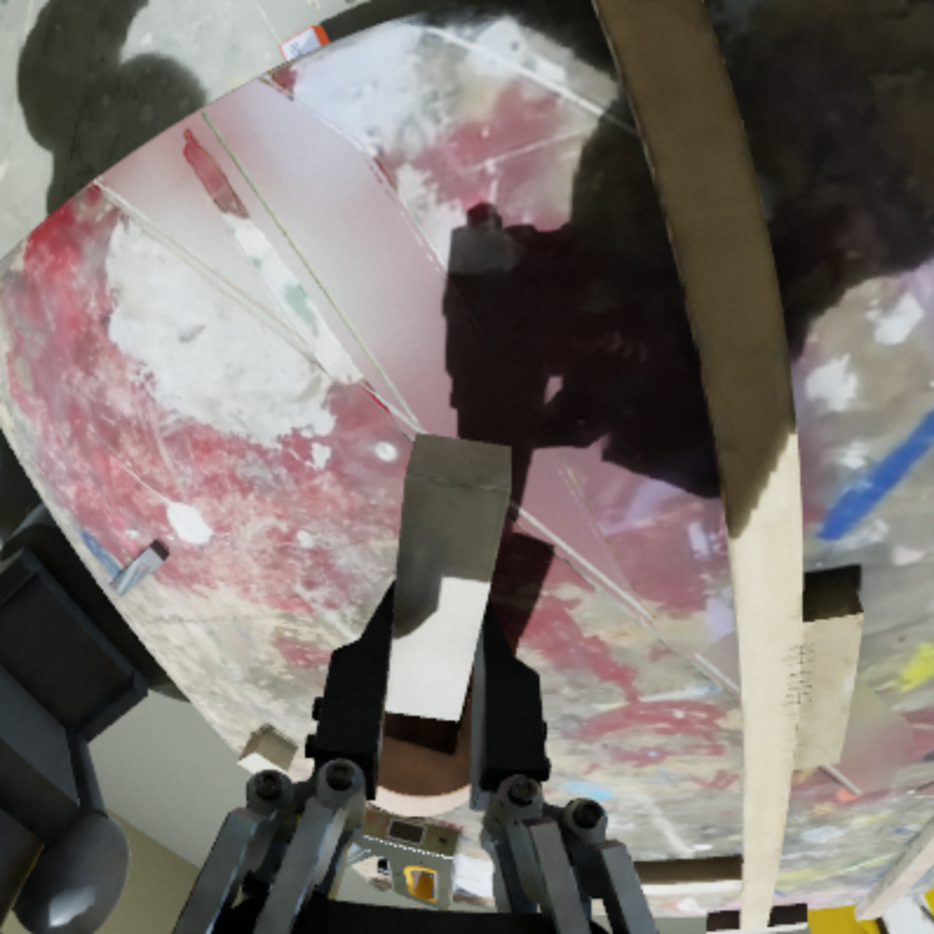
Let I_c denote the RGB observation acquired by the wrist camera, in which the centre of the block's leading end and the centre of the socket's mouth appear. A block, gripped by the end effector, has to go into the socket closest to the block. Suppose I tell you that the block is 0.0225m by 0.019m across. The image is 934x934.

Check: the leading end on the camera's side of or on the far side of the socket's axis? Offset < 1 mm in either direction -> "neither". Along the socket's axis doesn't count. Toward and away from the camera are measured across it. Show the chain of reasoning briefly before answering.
Leading end at x=425, y=692, socket at x=421, y=709
Gap along the axis ≈ 4.1 mm
Pushed straight in, it lands at x=424, y=696
Its miss has a component of 13.1 px away from the camera
Scale that way ≈ 2.93 px/mm
Offset = 13.1 / 2.93 = 4.5 mm
Answer: far side
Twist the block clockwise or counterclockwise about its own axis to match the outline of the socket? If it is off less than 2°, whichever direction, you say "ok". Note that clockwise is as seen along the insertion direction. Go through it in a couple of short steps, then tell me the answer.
Across its leading end, its midline runs from x=389, y=687 to x=461, y=697
Matched to the socket, that would run from x=390, y=682 to x=460, y=701
So it's rolled about 9° counterclockwise
Answer: clockwise
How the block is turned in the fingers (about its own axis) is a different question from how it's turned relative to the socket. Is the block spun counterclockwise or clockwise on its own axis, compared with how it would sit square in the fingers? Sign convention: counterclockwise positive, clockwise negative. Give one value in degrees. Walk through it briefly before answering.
Across its leading end, its midline runs from x=389, y=687 to x=461, y=697
Square in the fingers, that would run from x=389, y=688 to x=461, y=695
So it's rolled about 3° clockwise
Answer: -3
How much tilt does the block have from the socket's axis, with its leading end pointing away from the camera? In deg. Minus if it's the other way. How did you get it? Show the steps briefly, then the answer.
If it were straight, the block would be seen about 21° from end-on
It's seen about 37° from end-on
Its rear end leans 37 - 21 = 16° away from the camera, so its leading end points towards the camera
Answer: -16
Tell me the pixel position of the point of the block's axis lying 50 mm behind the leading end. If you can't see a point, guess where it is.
x=443, y=573
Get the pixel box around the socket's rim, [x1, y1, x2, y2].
[368, 665, 471, 755]
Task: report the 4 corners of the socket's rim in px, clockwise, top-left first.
x=391, y=665, x=471, y=688, x=453, y=755, x=368, y=730
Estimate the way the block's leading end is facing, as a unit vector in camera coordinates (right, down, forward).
[-0.15, 0.79, 0.59]
